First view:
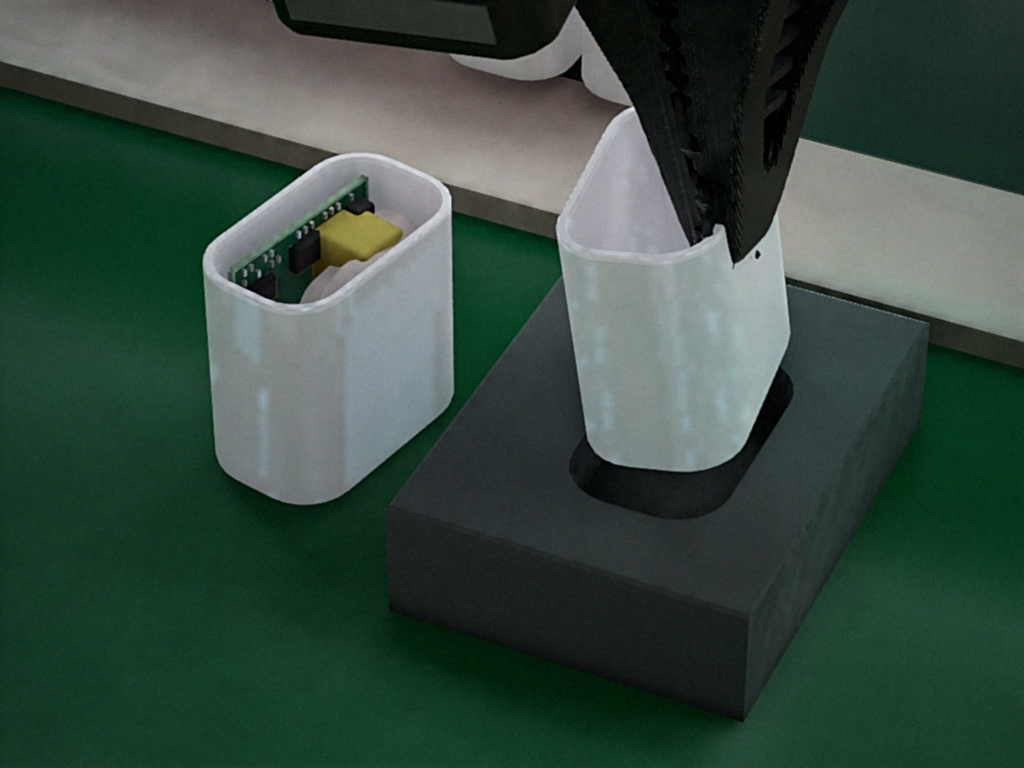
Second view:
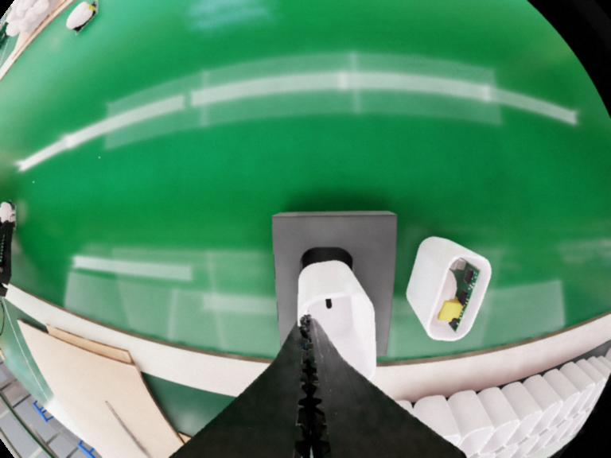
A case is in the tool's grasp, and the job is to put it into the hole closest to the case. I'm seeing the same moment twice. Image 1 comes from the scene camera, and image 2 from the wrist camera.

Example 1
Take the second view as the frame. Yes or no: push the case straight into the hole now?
No. Swing the case's back end 8° left, pivoting on its leading end. Turn it 7° clockwise, as seen from its back end. Move the case 1.7 mm left and 5.6 mm toward the camera. Then slide it straight in.
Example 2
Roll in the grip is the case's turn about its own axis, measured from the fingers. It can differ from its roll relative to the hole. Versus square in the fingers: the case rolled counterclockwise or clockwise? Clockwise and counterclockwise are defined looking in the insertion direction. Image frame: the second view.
counterclockwise
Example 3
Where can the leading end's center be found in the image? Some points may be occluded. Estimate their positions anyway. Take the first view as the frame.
(690, 388)
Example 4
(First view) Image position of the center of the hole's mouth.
(682, 427)
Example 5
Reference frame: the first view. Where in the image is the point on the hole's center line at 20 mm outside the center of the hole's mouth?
(686, 330)
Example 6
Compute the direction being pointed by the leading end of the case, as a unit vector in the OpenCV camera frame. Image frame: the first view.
[0.13, 0.80, 0.59]
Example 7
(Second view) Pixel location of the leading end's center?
(328, 302)
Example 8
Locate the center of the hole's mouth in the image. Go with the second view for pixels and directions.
(326, 289)
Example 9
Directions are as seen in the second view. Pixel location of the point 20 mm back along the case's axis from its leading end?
(333, 320)
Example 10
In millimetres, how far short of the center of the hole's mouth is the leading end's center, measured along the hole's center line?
3.6 mm
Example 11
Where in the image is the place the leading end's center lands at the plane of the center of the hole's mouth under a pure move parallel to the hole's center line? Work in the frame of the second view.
(328, 299)
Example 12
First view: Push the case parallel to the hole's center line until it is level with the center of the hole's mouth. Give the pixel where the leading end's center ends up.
(689, 405)
